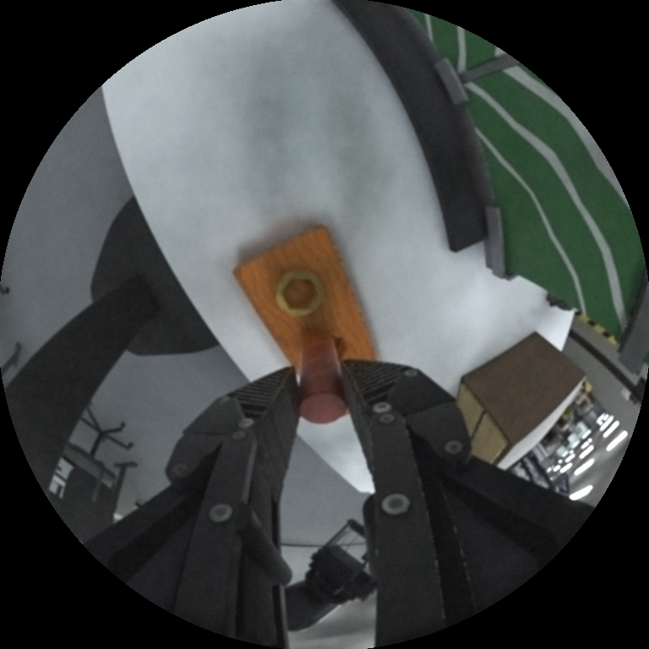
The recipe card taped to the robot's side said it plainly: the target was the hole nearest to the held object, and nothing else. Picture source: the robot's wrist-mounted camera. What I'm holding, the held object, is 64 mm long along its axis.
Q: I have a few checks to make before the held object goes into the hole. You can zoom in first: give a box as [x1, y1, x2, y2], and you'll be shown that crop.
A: [230, 300, 390, 460]
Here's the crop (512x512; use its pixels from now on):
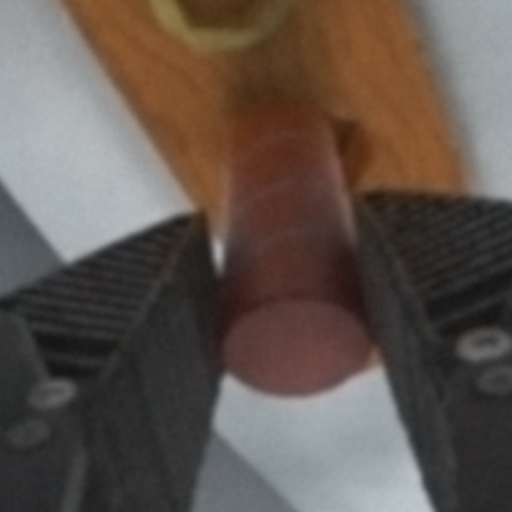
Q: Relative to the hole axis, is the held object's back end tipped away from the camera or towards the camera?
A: Towards
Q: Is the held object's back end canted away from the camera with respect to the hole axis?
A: No
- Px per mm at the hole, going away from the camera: 3.3
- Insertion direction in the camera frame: [-0.17, -0.49, 0.85]
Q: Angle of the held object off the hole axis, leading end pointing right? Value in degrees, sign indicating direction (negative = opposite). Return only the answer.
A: 4.5
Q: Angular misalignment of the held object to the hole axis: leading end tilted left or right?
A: Right
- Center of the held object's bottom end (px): [279, 142]
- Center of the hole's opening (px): [317, 159]
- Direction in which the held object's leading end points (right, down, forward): [-0.07, -0.42, 0.90]
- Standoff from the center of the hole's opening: 6 mm
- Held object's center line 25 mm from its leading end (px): [284, 206]
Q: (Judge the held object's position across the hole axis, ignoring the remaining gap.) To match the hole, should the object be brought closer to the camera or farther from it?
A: Farther
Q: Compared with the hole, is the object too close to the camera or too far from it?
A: Too close
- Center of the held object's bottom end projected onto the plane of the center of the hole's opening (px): [275, 127]
